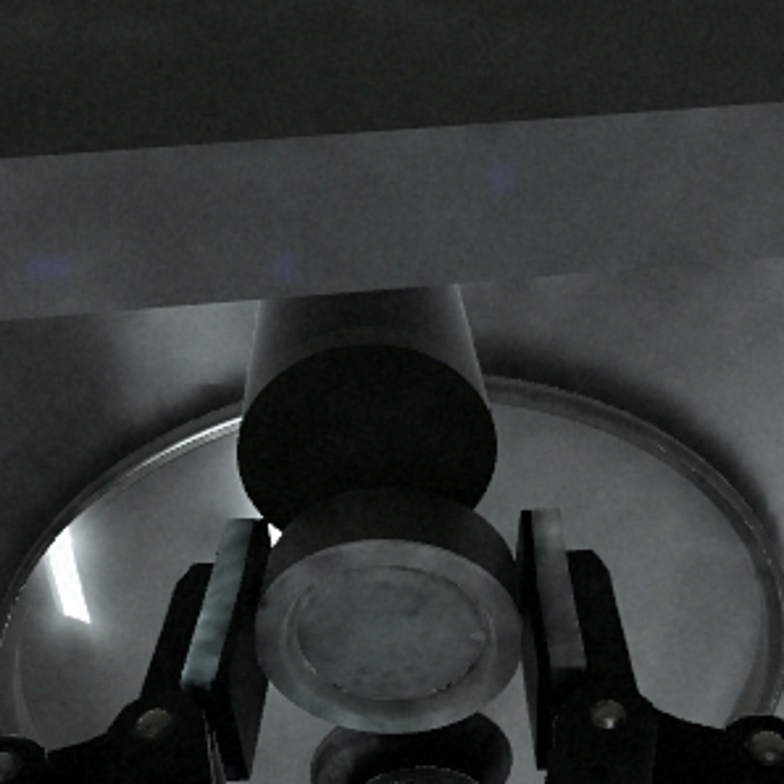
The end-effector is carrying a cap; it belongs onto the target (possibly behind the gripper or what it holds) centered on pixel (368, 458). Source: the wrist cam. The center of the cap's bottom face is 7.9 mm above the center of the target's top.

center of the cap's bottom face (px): [392, 587]
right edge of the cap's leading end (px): [518, 584]
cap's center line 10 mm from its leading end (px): [389, 632]
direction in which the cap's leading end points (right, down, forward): [0.01, -0.57, 0.82]
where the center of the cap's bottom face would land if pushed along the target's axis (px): [389, 555]
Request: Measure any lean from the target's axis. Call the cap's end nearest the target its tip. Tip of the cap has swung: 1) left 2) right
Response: 2
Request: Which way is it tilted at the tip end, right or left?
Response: right
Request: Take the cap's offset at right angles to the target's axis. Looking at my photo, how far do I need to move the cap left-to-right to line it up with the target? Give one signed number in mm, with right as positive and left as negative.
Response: -2.0 mm
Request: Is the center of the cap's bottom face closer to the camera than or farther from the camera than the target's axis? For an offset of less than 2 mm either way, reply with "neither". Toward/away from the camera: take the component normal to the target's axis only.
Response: farther
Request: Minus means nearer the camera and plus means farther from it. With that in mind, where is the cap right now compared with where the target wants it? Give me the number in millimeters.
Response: +20.0 mm
